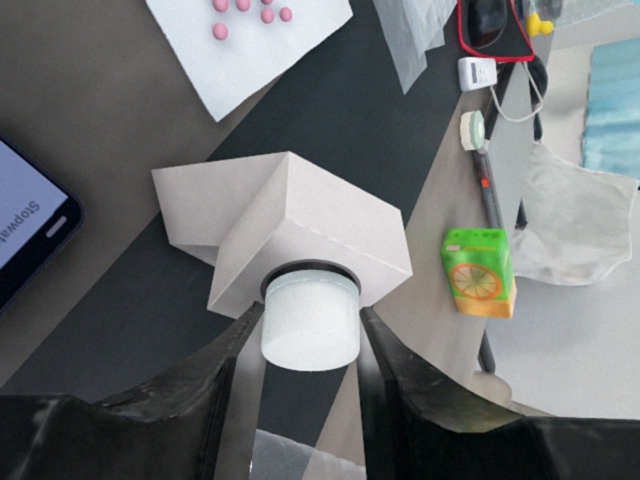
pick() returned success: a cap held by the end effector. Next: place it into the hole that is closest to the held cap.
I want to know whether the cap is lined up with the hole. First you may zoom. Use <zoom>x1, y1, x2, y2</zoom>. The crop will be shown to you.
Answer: <zoom>250, 230, 420, 400</zoom>
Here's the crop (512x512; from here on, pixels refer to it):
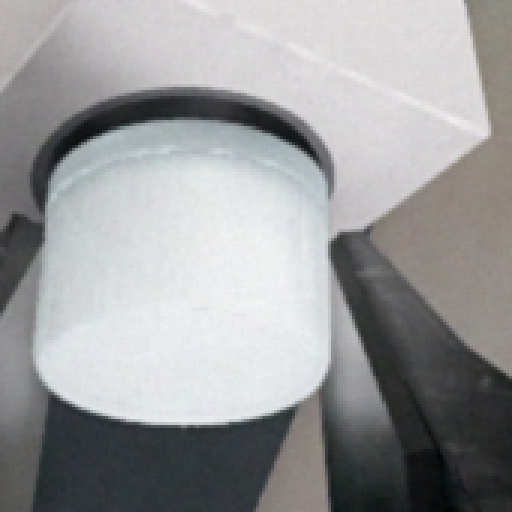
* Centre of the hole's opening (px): (182, 185)
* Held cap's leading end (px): (188, 198)
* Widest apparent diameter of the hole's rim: 280 px
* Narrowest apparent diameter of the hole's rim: 165 px
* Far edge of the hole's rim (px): (182, 263)
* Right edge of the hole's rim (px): (325, 186)
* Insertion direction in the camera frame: [-0.01, -0.74, 0.68]
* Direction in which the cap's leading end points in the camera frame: [0.01, -0.79, 0.61]
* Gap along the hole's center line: 3.1 mm
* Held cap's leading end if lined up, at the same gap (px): (182, 207)
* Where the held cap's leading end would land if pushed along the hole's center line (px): (188, 176)

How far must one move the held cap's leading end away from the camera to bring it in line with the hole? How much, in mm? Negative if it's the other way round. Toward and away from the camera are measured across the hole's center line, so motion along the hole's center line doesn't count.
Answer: 1.8

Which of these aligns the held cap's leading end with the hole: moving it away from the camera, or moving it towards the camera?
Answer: Away

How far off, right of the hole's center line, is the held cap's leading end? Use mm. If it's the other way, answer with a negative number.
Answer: 0.6

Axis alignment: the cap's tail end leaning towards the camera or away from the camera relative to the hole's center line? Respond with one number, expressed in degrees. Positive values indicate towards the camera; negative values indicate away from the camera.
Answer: -5

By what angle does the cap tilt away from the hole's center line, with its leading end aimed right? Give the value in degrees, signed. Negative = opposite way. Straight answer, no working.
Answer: 1
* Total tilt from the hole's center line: 5°
